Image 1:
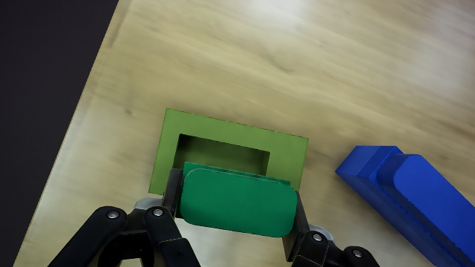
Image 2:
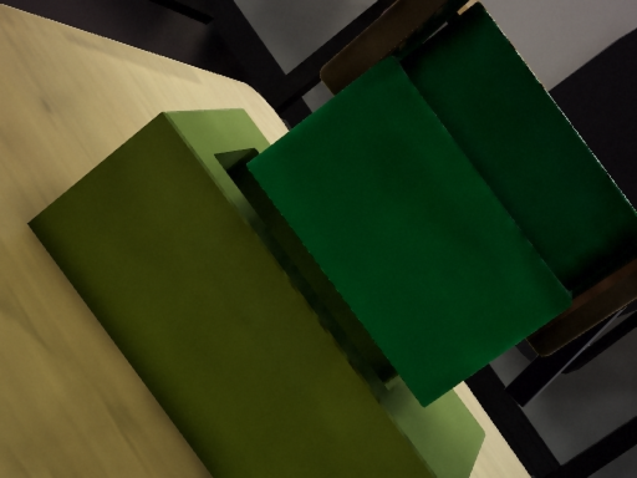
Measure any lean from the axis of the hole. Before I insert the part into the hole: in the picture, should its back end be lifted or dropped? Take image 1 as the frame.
Dropped
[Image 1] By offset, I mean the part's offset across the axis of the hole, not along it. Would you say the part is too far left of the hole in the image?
No
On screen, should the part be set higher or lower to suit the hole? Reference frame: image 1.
higher
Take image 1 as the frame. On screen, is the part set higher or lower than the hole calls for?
lower
